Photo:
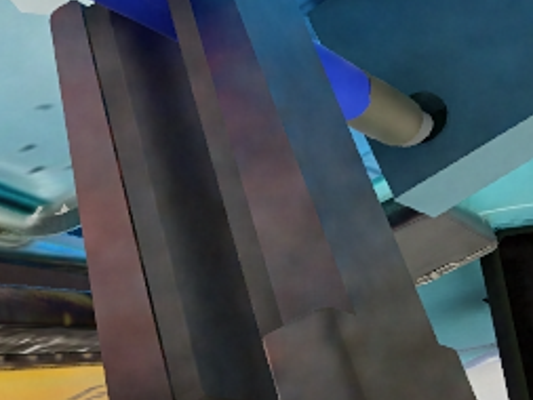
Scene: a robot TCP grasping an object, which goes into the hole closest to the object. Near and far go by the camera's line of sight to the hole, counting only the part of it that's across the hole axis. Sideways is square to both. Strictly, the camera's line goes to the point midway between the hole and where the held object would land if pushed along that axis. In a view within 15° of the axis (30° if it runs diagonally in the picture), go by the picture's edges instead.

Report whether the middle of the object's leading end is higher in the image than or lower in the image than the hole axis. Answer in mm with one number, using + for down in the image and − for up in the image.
2.5
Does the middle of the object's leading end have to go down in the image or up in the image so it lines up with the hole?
Up
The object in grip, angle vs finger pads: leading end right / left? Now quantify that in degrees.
Left, 1°
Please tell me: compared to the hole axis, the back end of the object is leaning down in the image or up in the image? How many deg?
Down, 1°
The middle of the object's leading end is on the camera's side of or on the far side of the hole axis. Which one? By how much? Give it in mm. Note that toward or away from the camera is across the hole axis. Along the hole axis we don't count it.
Camera's side, 4.3 mm
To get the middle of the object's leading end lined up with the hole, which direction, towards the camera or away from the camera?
Away
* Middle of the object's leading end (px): (411, 128)
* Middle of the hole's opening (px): (420, 117)
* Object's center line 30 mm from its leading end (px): (338, 88)
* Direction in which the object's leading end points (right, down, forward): [0.37, 0.22, 0.90]
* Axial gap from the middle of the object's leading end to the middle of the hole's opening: 9.6 mm
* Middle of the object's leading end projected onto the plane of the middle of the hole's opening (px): (431, 140)
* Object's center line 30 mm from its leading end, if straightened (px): (337, 85)
